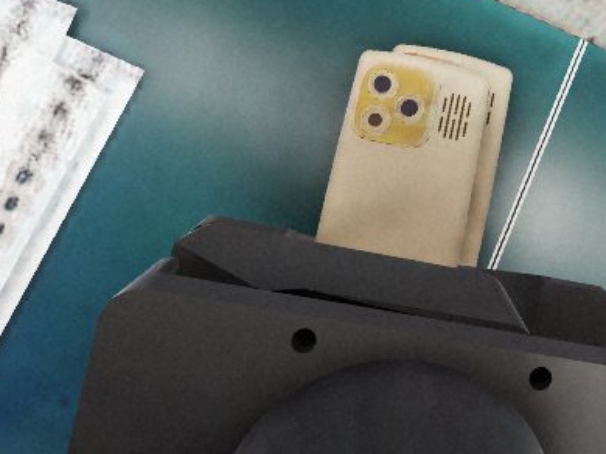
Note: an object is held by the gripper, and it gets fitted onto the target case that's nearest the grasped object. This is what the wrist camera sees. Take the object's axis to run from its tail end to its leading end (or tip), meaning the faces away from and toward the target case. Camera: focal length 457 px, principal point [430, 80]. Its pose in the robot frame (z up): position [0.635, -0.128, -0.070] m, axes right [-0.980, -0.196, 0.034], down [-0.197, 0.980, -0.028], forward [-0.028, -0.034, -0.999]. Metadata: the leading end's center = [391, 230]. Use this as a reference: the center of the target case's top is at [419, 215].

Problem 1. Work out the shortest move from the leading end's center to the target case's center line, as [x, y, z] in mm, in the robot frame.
[-9.5, -6.6, 0.0]

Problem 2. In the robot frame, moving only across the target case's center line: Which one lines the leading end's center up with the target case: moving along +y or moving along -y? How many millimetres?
-y, 7 mm

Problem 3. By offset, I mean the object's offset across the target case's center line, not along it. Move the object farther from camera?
No

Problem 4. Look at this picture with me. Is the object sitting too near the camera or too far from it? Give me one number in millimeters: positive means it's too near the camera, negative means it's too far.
-5 mm

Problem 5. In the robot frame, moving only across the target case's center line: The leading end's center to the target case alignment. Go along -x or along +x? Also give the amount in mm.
-x, 10 mm

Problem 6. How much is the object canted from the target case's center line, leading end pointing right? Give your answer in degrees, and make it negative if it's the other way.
-4.2

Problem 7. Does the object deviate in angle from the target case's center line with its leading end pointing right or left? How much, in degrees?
Left, 4.2°

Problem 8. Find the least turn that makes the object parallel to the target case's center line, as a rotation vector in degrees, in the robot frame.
[0, 4, 0]
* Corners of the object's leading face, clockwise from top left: [357, 44], [495, 73], [425, 417], [281, 397]
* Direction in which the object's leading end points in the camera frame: [-0.11, 0.02, 0.99]
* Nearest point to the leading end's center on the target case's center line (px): [419, 218]
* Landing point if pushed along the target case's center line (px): [392, 227]
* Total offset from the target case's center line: 12 mm
